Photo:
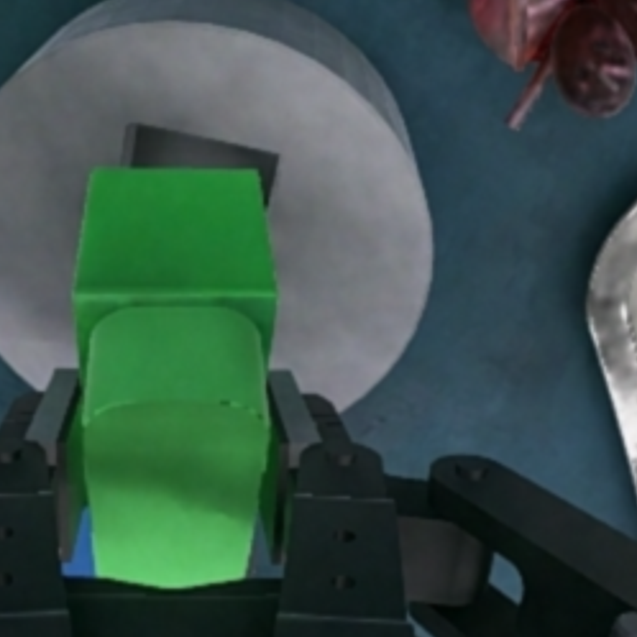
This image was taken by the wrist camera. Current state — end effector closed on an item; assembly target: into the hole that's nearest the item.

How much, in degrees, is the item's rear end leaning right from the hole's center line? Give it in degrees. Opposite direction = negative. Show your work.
Leading end at (172, 293)
50 mm back along its center line: (172, 486)
If it were straight, that would be at (126, 460)
The difference has a component of 52.7 px right
At about 5.95 px/mm, that's 52.7 / 5.95 = 8.9 mm
Its rear end leans asin(8.9 / 50) = 10° that way, so its leading end points left
Answer: 10

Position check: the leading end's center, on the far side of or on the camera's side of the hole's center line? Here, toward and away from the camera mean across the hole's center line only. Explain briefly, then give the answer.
Leading end at (172, 293), hole at (180, 268)
Gap along the axis ≈ 12.7 mm
Pushed straight in, it lands at (181, 263)
Its miss has a component of 5.9 px towards the camera
Scale that way ≈ 3.69 px/mm
Offset = 5.9 / 3.69 = 1.6 mm
Answer: Camera's side

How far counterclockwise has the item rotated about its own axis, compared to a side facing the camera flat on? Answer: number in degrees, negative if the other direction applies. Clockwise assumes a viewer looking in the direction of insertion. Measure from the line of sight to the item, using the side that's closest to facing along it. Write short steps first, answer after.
Across its leading end, its midline runs from (96, 293) to (248, 294)
Square to the camera, that would run from (96, 294) to (248, 293)
So it's rolled about 1° clockwise
Answer: -1

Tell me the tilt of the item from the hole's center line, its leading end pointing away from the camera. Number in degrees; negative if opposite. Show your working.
If it were straight, the item would be seen about 35° from end-on
It's seen about 41° from end-on
Its rear end leans 41 - 35 = 6° away from the camera, so its leading end points towards the camera
Answer: -6

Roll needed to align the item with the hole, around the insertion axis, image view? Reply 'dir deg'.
cw 8

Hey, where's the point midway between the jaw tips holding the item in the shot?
(172, 428)

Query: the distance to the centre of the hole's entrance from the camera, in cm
18.4 cm

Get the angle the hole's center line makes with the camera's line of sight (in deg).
33

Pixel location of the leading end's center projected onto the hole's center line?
(171, 299)
